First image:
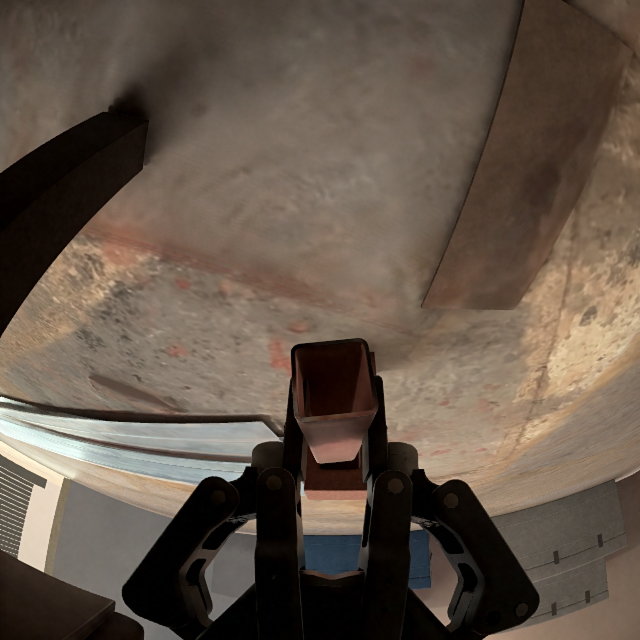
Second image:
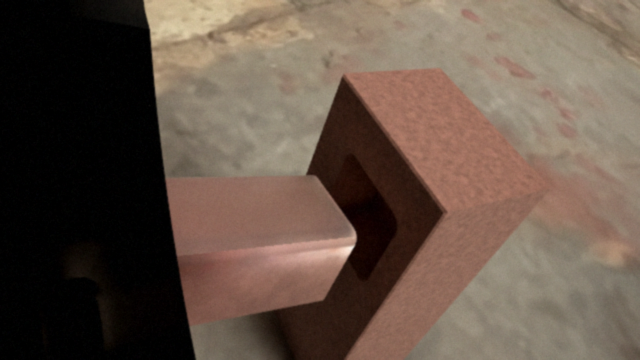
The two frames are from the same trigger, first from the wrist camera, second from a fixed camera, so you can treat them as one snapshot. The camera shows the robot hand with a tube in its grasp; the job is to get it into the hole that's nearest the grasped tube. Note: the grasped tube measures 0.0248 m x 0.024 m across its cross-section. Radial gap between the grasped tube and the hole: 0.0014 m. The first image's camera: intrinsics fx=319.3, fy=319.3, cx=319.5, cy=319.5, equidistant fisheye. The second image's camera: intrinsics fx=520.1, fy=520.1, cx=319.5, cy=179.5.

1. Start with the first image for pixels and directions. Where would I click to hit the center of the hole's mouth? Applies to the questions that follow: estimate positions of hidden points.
[339, 449]
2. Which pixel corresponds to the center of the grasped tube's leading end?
[334, 442]
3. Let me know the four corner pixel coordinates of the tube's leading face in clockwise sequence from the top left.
[312, 424], [351, 420], [356, 459], [316, 464]
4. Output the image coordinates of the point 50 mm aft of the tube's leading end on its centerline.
[333, 423]
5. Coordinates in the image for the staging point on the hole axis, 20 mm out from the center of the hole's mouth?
[339, 438]
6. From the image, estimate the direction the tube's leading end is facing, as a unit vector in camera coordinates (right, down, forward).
[0.04, 0.53, 0.85]
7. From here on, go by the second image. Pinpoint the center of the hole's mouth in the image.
[356, 218]
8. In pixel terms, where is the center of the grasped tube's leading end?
[316, 237]
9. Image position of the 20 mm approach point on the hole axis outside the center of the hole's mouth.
[291, 232]
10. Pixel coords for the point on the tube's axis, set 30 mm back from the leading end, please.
[207, 249]
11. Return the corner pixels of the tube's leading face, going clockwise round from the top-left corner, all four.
[312, 170], [360, 236], [320, 305], [281, 238]
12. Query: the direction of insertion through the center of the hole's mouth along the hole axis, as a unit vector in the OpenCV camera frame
[0.86, -0.15, 0.49]
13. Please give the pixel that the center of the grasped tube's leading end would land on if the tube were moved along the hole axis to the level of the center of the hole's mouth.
[362, 227]
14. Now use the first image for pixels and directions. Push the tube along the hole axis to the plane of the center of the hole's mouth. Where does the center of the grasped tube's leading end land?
[334, 449]
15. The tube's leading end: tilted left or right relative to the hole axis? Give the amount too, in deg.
0 degrees
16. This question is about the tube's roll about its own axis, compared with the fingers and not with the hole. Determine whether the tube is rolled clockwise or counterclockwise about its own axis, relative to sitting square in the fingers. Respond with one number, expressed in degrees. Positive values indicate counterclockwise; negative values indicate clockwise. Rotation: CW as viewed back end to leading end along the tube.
7
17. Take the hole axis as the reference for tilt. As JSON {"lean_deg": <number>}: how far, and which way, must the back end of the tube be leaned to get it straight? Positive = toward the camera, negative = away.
{"lean_deg": -10}
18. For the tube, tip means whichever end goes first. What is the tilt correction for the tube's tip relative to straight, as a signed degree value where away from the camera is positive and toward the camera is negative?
-10°
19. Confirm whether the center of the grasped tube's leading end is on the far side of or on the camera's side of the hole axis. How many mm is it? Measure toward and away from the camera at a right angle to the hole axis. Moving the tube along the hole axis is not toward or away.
camera's side, 0.1 mm
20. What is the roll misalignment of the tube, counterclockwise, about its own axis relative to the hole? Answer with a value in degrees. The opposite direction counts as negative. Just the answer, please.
6
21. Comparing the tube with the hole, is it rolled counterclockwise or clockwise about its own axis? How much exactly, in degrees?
counterclockwise, 6 degrees
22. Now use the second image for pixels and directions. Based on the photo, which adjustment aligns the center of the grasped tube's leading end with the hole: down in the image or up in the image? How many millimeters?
up, 2.7 mm
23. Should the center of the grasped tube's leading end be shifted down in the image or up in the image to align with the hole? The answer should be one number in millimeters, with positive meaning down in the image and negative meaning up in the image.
-2.7
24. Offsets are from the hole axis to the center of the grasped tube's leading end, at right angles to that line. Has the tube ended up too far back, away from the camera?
No
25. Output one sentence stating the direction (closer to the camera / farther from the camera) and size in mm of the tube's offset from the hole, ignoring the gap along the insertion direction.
The tube is 1.8 mm closer to the camera.
